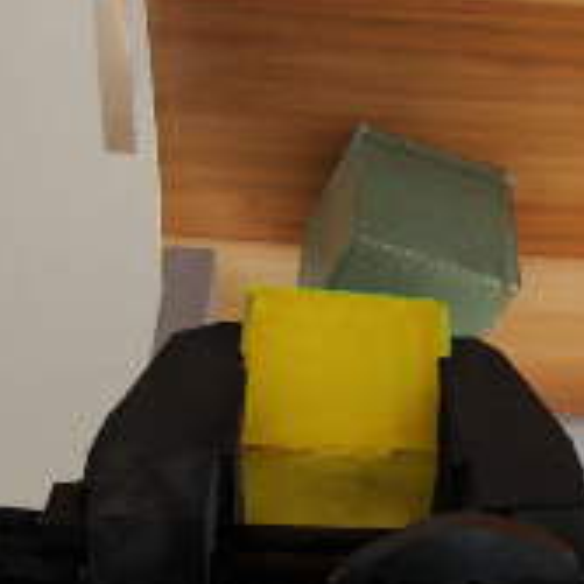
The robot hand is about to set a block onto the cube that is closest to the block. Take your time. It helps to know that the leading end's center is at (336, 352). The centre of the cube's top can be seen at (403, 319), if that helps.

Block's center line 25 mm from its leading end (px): (334, 491)
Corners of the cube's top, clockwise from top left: (354, 237), (524, 289), (447, 392), (288, 347)
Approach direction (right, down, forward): [0.03, -0.58, 0.81]
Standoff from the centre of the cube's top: 21.6 mm
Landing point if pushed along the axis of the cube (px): (341, 250)

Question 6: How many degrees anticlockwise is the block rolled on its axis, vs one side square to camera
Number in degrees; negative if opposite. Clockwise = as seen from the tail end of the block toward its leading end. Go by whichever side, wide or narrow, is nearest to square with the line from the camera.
-6

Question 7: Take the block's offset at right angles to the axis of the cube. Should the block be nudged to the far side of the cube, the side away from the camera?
Yes

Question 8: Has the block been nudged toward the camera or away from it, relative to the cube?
Toward it

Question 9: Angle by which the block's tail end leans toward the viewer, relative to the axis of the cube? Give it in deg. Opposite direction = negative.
0

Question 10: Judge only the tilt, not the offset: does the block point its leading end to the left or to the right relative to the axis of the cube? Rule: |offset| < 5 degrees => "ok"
ok

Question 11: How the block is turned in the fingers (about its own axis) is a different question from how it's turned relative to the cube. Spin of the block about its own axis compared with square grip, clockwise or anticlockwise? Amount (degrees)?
Clockwise, 5 degrees

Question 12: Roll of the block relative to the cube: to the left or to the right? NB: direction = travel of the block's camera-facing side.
Left

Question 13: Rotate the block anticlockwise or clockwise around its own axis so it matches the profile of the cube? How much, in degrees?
Clockwise, 16 degrees
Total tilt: 1 degree
